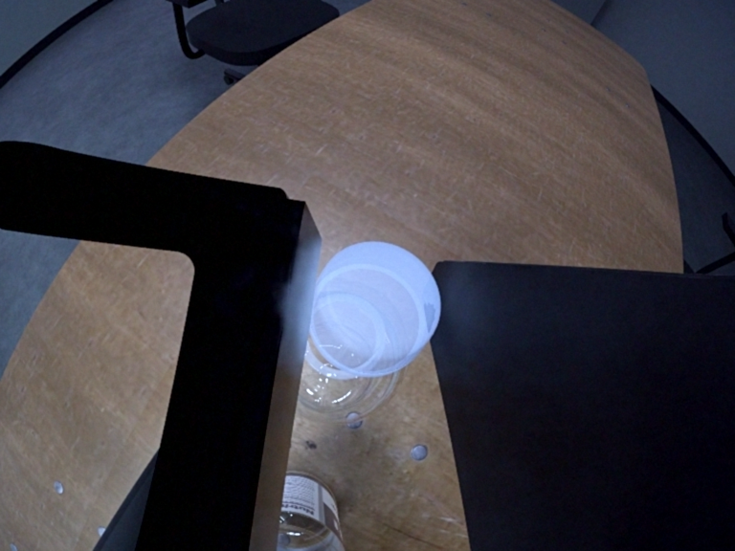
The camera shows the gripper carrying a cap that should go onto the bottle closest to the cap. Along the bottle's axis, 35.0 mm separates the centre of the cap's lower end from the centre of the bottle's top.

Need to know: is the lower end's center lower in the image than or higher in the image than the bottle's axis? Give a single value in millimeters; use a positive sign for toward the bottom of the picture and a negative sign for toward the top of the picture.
2.3
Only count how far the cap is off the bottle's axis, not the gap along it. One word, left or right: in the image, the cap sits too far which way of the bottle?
right
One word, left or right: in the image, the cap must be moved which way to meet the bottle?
left
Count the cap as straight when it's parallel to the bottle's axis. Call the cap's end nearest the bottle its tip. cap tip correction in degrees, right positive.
3
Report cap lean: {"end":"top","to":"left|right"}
{"end":"top","to":"right"}
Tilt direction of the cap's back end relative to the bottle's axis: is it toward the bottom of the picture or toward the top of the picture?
Up
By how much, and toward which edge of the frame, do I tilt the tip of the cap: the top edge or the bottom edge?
5° toward the top edge
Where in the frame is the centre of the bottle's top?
[342, 335]
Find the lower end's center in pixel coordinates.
[367, 317]
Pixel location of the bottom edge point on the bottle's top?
[342, 379]
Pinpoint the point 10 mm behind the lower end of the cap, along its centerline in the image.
[378, 301]
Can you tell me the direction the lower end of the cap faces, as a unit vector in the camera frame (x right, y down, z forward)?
[-0.21, 0.43, 0.88]
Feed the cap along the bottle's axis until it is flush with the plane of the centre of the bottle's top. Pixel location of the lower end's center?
[352, 342]
